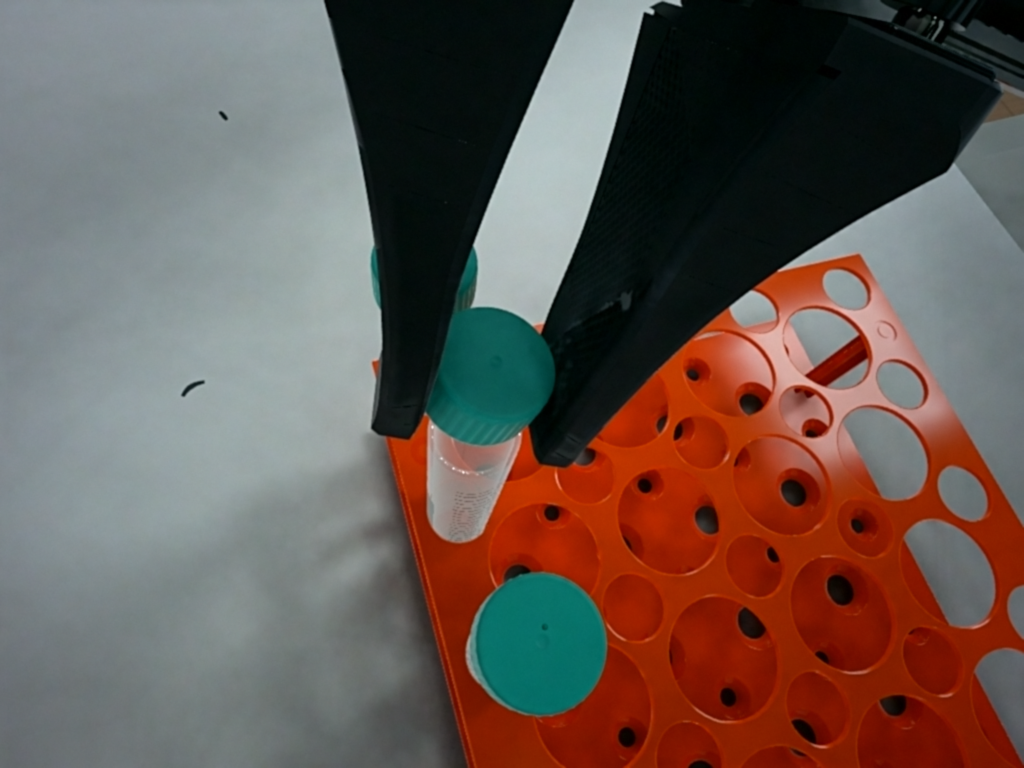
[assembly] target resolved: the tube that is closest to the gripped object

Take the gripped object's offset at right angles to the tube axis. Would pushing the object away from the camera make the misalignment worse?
Yes

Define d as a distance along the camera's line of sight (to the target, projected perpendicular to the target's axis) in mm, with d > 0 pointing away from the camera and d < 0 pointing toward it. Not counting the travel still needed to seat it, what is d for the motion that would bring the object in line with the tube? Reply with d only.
-6

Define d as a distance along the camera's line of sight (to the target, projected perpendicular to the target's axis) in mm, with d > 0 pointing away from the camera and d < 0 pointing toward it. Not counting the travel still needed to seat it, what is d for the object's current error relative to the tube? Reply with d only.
6

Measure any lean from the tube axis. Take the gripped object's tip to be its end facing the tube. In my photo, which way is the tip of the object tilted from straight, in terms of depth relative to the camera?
Toward the camera

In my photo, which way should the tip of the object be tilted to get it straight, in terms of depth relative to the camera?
Away from the camera

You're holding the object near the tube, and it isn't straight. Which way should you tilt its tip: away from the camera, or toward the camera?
away

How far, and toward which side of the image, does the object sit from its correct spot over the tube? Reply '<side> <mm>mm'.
left 1mm

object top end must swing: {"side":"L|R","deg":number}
{"side":"L","deg":12}

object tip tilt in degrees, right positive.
-12
